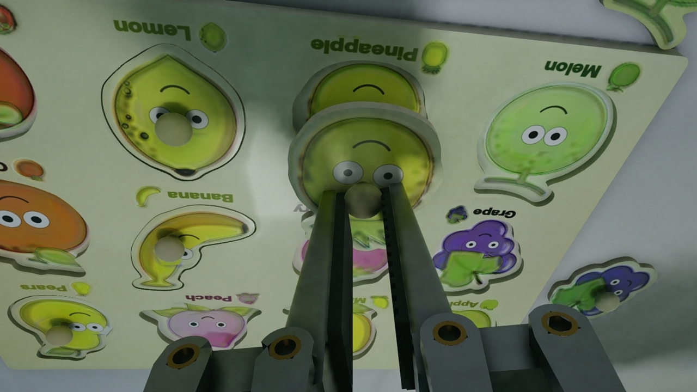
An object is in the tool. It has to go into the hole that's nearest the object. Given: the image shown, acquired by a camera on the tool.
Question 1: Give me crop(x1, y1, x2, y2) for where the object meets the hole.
crop(200, 0, 530, 330)
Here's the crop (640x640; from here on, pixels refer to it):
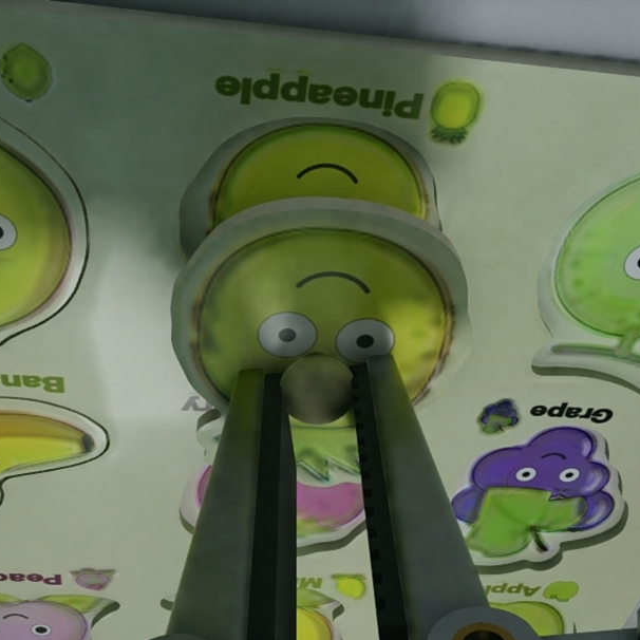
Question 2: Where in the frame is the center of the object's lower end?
(318, 355)
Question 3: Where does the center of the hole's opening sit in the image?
(306, 268)
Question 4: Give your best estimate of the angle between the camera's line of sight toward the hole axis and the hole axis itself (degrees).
35
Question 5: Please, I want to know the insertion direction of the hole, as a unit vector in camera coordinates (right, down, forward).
[-0.06, -0.66, 0.75]
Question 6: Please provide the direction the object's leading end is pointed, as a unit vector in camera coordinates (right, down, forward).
[-0.01, -0.68, 0.73]
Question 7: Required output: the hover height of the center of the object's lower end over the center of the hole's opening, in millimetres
29.8
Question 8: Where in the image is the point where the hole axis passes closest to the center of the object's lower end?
(318, 365)
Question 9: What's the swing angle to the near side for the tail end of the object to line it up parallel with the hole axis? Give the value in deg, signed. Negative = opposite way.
+1
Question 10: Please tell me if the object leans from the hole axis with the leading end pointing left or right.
right
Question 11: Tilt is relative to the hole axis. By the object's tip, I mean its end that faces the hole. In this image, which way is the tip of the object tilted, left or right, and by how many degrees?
Right, 3 degrees
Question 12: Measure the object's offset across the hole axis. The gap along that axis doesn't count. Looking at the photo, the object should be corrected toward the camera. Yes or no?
No
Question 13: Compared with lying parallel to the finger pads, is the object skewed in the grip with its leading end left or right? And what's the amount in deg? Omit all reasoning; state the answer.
1° right
